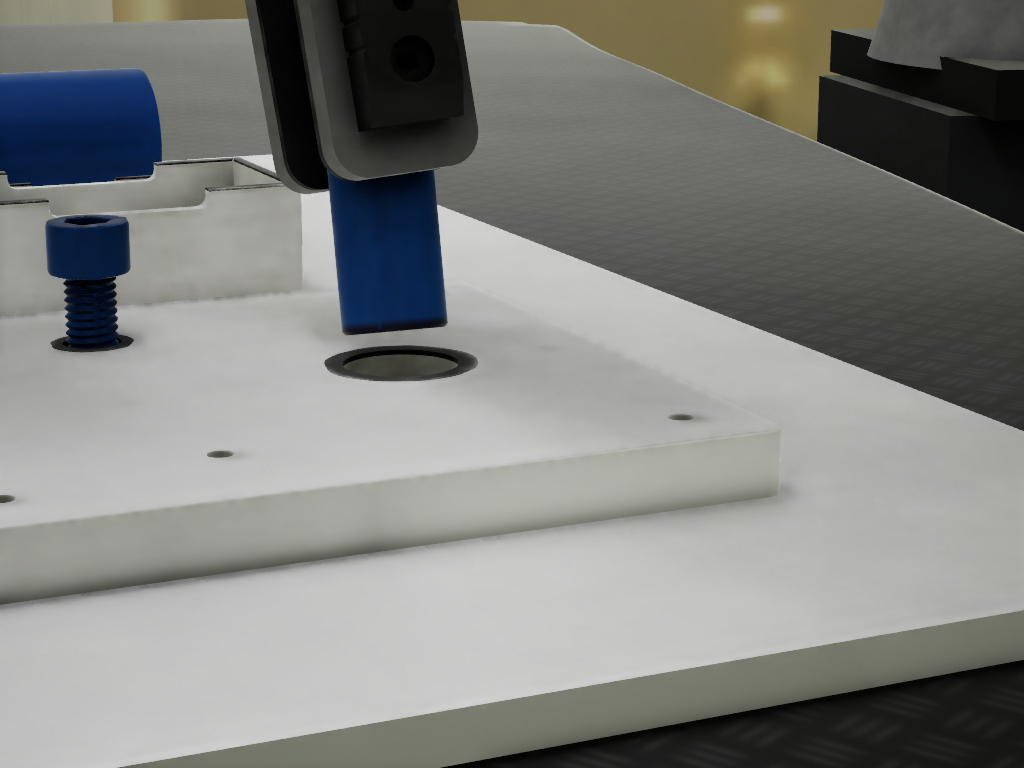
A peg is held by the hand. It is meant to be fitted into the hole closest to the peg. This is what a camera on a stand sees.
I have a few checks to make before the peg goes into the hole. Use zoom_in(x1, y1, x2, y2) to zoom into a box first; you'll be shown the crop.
zoom_in(230, 110, 520, 400)
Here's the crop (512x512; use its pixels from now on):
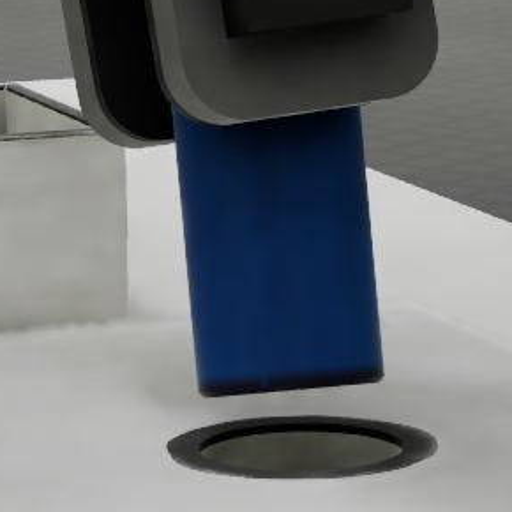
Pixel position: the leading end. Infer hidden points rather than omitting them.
[291, 390]
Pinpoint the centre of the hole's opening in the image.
[301, 446]
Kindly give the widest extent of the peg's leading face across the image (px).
187 px
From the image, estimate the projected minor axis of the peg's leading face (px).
1 px
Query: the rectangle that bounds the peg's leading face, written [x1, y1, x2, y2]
[198, 382, 384, 398]
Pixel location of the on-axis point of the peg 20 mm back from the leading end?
[270, 150]
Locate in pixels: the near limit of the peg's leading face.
[290, 390]
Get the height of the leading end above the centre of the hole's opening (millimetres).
4.4 mm
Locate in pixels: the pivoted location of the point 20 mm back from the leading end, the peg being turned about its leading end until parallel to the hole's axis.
[288, 152]
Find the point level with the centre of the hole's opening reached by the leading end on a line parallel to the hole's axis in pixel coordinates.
[292, 441]
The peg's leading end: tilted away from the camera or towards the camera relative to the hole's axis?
Towards
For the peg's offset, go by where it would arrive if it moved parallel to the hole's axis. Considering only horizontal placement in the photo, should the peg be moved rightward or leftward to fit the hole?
It should be moved rightward.
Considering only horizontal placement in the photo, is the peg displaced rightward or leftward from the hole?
It's displaced leftward.
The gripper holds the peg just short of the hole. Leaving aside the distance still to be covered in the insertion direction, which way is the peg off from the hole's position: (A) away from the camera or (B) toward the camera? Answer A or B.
A
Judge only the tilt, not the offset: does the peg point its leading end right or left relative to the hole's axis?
Right
